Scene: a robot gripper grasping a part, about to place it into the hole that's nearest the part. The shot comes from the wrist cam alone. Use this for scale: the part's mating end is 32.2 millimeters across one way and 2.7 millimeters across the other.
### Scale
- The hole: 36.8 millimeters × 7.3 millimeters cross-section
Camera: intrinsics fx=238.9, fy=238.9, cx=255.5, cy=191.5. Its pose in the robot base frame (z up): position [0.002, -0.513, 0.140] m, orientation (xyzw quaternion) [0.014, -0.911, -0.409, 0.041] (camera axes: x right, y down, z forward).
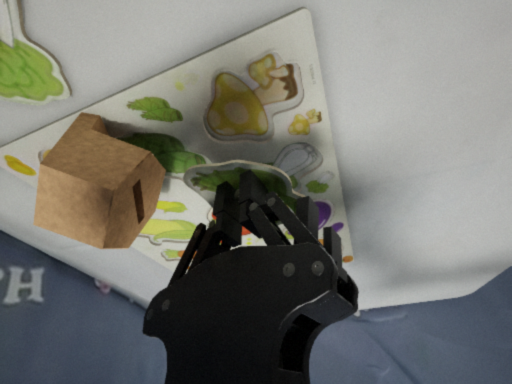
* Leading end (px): [183, 175]
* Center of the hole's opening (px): [139, 203]

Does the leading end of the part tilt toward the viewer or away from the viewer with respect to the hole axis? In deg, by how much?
3 degrees toward

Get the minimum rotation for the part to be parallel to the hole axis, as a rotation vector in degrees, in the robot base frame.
[1, 4, 1]

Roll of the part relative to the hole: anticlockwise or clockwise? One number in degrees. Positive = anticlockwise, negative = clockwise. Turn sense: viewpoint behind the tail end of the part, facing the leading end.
-9

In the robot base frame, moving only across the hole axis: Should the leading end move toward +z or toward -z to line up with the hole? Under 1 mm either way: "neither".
+z
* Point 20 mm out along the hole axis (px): [170, 215]

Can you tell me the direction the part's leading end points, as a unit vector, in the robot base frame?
[0.95, -0.21, -0.23]
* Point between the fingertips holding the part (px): [242, 186]

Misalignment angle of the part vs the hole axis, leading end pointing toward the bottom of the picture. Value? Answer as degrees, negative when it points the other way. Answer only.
3

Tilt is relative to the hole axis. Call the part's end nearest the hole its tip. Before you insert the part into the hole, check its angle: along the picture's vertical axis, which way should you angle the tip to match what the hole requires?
Up
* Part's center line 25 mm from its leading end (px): [224, 188]
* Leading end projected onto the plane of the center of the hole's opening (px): [152, 163]

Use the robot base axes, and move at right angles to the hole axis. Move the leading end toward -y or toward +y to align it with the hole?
+y
